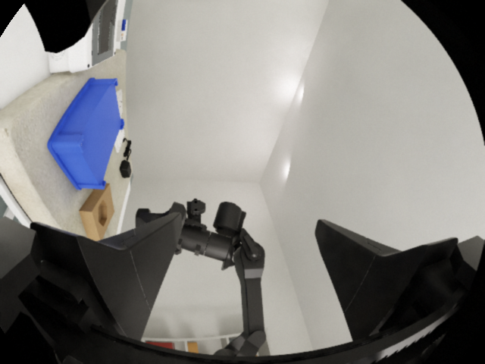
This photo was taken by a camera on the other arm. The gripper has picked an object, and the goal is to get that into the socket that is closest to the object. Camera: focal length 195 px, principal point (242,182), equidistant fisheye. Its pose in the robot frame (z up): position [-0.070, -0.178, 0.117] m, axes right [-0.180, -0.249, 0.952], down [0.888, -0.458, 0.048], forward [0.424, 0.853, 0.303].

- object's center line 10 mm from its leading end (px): (142,221)

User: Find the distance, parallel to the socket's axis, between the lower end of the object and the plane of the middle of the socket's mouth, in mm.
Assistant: Unclear at this size: roughly 58 to 109 mm. A closer look would help.
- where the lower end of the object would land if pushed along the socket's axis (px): (101,218)
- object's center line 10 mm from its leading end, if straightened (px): (142,221)
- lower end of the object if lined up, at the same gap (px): (138,215)

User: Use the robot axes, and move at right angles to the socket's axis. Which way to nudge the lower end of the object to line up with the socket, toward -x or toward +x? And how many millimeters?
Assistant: Can't tell exactly from this view: somewhere between 15.0 mm -x and 2.0 mm -x. A closer look or another angle would help.

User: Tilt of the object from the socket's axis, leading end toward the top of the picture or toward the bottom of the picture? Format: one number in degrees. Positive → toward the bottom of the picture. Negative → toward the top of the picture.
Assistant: +2

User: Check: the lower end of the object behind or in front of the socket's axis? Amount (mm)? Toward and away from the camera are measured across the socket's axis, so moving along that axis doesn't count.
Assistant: Unclear from this view: somewhere between 16.0 mm in front and 11.0 mm behind. A closer look or another angle would help.

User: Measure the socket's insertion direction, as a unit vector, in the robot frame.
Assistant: [0.00, 0.00, -1.00]

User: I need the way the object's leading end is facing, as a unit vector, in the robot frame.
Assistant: [0.03, -0.01, -1.00]

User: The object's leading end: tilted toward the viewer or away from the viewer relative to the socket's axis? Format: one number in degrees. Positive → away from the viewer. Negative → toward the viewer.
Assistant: +1

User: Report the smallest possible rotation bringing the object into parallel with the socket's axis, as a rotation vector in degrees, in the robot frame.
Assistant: [0, 2, 0]
